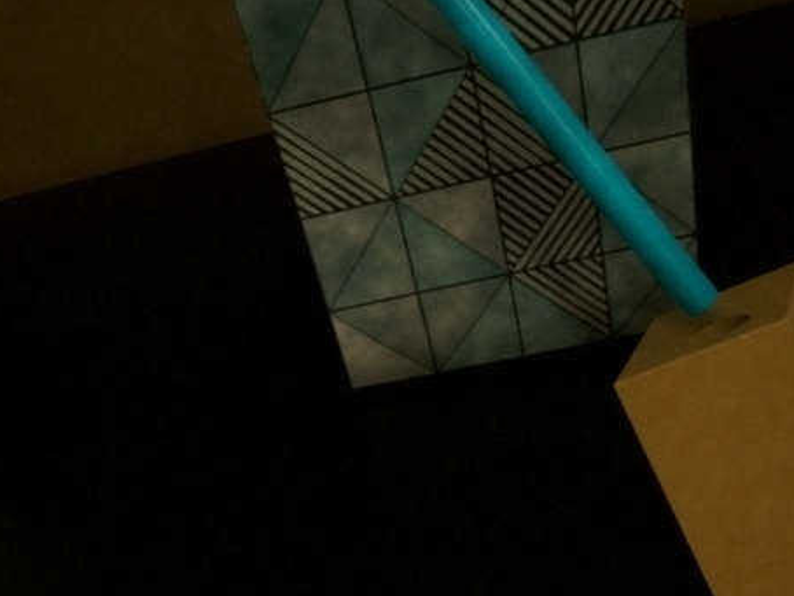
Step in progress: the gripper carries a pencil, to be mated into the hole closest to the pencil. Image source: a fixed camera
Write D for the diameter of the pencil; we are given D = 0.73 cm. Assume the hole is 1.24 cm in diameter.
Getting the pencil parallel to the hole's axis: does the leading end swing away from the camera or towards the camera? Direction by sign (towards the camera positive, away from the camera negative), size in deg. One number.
6

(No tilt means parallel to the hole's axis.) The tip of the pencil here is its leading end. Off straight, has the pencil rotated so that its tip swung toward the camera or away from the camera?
Away from the camera

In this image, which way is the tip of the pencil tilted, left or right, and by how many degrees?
Right, 13 degrees

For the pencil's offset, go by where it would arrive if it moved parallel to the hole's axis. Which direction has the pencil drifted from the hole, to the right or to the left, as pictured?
It has drifted to the left.
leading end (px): (704, 307)
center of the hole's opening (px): (718, 329)
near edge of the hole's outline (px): (721, 335)
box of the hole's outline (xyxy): [687, 314, 750, 344]
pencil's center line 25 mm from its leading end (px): (623, 207)
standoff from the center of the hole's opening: 4 mm
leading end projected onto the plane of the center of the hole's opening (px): (713, 327)
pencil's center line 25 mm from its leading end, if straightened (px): (650, 188)
